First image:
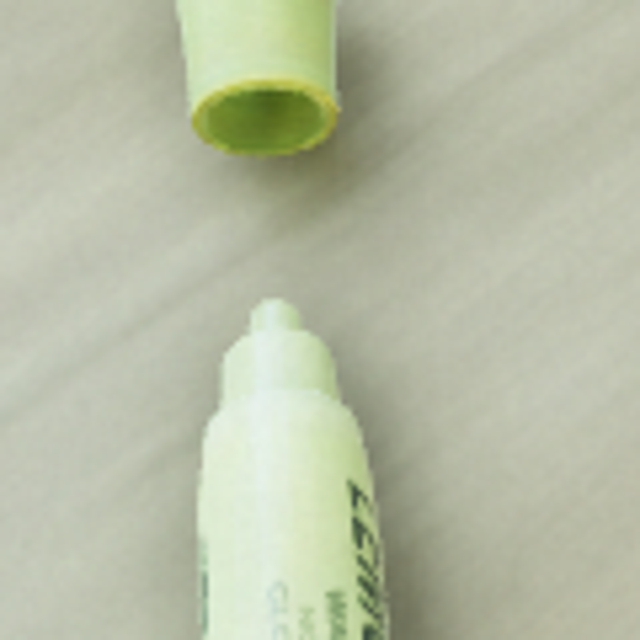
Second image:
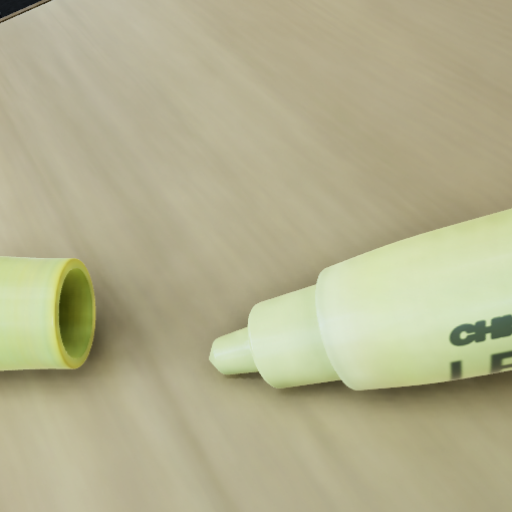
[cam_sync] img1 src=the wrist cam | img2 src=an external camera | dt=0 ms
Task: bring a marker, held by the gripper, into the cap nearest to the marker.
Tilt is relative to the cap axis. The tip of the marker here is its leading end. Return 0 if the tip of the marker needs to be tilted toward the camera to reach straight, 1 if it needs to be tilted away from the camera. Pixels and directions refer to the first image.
0
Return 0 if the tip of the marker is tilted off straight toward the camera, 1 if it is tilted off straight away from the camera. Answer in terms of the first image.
1
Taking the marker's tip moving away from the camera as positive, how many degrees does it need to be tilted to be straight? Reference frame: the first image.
-19°
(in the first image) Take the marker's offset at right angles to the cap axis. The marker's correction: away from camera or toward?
Toward the camera.
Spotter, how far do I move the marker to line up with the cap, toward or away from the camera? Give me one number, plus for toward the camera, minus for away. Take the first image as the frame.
+9 mm
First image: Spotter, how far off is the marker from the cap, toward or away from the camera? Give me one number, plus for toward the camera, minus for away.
-9 mm
